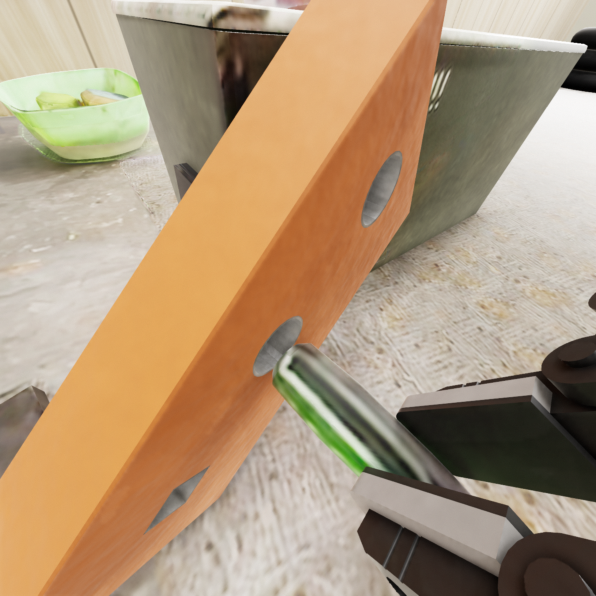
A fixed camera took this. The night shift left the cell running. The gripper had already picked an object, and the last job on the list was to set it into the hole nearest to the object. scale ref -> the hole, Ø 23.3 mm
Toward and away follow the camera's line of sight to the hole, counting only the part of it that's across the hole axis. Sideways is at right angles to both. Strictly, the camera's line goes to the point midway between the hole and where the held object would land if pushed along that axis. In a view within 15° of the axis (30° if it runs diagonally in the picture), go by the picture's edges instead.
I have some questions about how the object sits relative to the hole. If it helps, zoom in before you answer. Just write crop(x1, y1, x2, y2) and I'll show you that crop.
crop(220, 230, 510, 520)
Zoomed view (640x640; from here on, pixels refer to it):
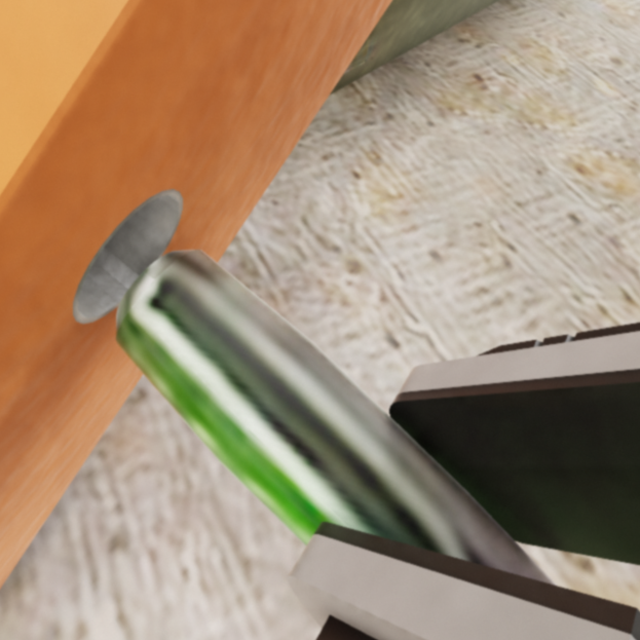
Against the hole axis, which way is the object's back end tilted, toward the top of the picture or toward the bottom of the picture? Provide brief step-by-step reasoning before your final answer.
Leading end at (148, 284)
30 mm back along its center line: (299, 430)
If it were straight, that would be at (309, 416)
The difference has a component of 17.4 px toward the bottom of the picture
At about 7.42 px/mm, that's 17.4 / 7.42 = 2.3 mm
Its back end leans asin(2.3 / 30) = 4° that way, so its leading end points toward the top of the picture
Answer: Down
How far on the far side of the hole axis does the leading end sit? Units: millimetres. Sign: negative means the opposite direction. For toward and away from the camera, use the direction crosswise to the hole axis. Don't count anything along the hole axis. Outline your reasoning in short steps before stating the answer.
Leading end at (148, 284), hole at (132, 256)
Gap along the axis ≈ 3.9 mm
Pushed straight in, it lands at (131, 270)
Its miss has a component of 7.3 px further from the camera
Scale that way ≈ 2.04 px/mm
Offset = 7.3 / 2.04 = 3.6 mm
Answer: +3.6
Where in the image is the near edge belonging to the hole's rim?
(110, 238)
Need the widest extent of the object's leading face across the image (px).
107 px
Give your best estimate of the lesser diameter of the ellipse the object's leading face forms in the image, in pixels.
29 px
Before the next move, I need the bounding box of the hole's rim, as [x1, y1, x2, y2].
[77, 194, 179, 318]
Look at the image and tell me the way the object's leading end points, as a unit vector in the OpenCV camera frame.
[-0.72, -0.57, 0.40]
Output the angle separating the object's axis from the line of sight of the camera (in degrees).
74°
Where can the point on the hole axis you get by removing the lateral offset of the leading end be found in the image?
(150, 271)
